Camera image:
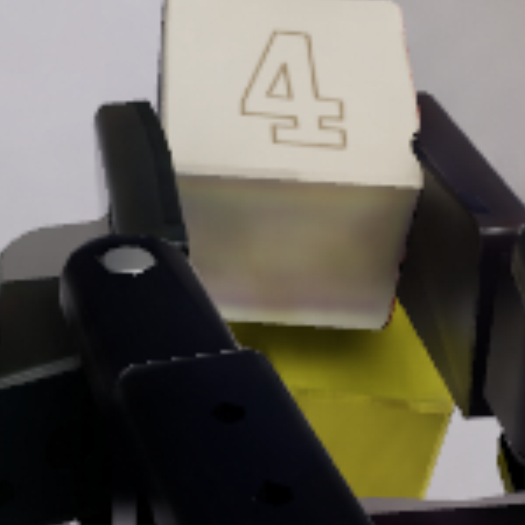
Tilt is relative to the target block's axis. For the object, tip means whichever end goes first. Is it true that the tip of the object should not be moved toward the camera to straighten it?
No
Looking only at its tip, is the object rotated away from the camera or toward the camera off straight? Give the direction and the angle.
Away from the camera, 3°
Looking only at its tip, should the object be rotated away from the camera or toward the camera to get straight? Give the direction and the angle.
Toward the camera, 3°
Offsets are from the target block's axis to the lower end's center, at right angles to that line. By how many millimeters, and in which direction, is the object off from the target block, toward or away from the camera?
2.9 mm away from the camera
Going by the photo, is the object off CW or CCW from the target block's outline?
It's off 4° CCW.
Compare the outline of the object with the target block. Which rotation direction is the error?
Counterclockwise
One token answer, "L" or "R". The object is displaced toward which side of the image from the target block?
L
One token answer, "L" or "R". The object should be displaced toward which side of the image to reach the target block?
R
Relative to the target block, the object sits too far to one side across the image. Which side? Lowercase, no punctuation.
left
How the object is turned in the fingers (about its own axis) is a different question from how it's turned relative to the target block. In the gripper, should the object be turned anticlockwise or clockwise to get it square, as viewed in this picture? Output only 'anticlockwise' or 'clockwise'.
anticlockwise
